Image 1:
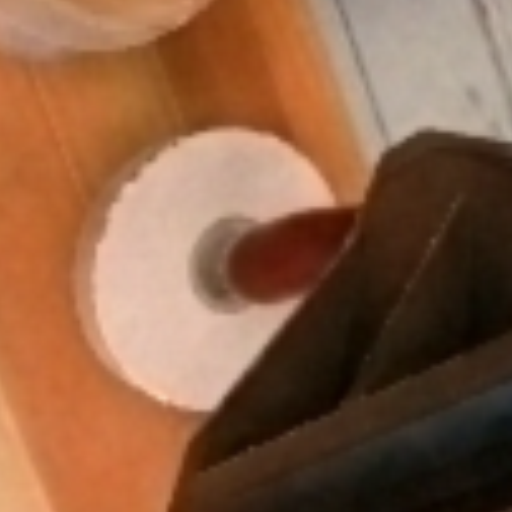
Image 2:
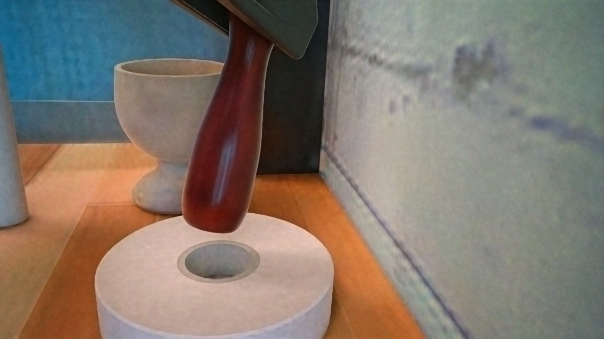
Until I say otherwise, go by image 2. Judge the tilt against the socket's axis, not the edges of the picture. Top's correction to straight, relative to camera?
9° toward the camera.
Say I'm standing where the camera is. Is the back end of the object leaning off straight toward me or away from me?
Away
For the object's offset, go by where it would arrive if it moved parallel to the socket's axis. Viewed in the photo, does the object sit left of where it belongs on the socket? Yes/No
Yes
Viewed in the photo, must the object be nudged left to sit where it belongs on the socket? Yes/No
No
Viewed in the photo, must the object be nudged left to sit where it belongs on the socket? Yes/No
No
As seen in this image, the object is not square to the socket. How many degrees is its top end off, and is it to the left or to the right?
13 degrees, to the right
